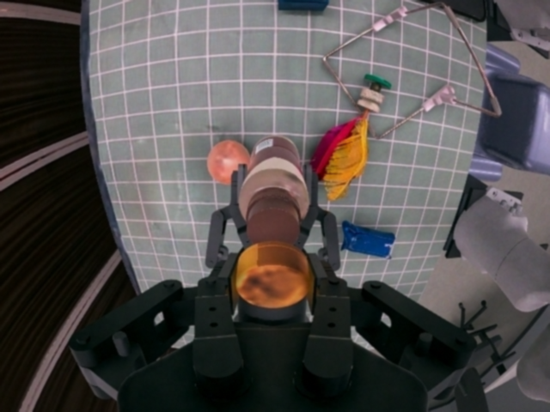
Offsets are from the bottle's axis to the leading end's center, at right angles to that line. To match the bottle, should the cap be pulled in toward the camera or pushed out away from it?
Pulled in
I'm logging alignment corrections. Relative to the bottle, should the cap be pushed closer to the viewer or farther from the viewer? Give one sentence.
It should be pushed closer to the viewer.
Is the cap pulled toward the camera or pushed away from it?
pushed
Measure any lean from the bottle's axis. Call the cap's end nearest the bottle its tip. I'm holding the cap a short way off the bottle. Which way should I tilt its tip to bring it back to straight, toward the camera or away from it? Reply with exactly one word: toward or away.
away
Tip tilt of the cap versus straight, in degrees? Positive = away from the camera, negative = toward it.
-6.9°
